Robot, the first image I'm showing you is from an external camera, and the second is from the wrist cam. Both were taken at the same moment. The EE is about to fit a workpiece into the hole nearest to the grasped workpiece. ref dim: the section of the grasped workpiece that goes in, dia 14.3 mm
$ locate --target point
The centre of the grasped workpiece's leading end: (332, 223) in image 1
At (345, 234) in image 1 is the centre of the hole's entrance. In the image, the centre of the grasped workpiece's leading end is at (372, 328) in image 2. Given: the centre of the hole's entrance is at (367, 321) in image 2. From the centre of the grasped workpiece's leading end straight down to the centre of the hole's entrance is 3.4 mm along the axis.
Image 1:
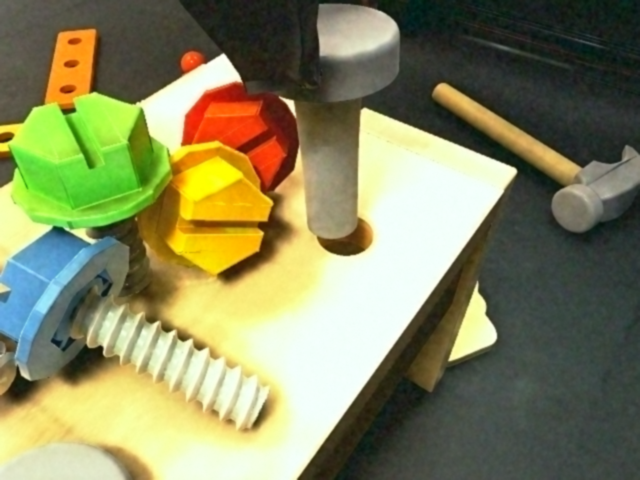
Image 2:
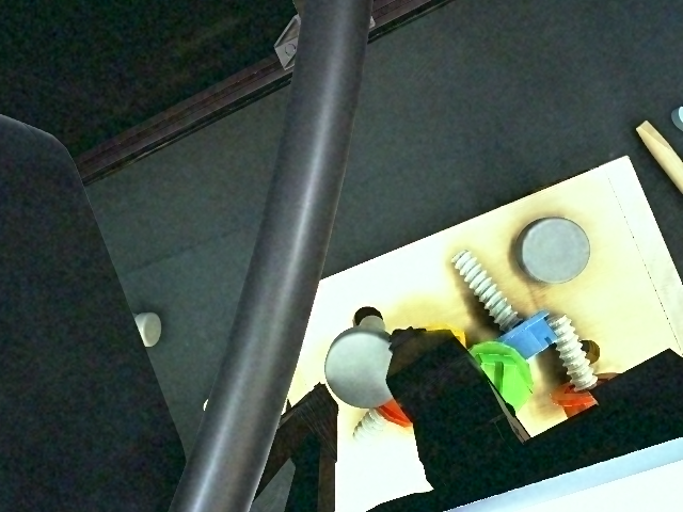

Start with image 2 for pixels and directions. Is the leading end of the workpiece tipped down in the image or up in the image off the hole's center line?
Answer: Up
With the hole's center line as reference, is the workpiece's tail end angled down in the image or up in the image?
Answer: Down
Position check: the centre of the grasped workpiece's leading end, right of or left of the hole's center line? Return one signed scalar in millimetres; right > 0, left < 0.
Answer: 3
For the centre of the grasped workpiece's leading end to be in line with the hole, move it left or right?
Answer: Left
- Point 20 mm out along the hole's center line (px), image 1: (348, 180)
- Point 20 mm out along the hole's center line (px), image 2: (365, 329)
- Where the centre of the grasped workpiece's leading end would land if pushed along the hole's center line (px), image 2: (372, 326)
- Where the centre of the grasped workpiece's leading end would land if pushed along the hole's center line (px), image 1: (331, 231)
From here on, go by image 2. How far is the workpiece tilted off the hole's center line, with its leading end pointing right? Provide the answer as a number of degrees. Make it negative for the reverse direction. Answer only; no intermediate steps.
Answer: 0.8
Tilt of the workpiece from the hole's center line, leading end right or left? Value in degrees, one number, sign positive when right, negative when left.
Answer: 0.8
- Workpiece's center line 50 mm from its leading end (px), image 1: (325, 49)
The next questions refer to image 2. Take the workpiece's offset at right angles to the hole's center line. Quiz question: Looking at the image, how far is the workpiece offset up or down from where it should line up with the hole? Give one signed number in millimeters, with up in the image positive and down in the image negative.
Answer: -3 mm
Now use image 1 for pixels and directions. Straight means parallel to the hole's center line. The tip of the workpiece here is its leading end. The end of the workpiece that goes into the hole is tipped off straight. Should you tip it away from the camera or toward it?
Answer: away
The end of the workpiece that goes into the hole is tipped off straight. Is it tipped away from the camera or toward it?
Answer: toward
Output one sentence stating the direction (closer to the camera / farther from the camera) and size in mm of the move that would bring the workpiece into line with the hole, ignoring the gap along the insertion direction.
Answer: Move it 1 mm closer to the camera.
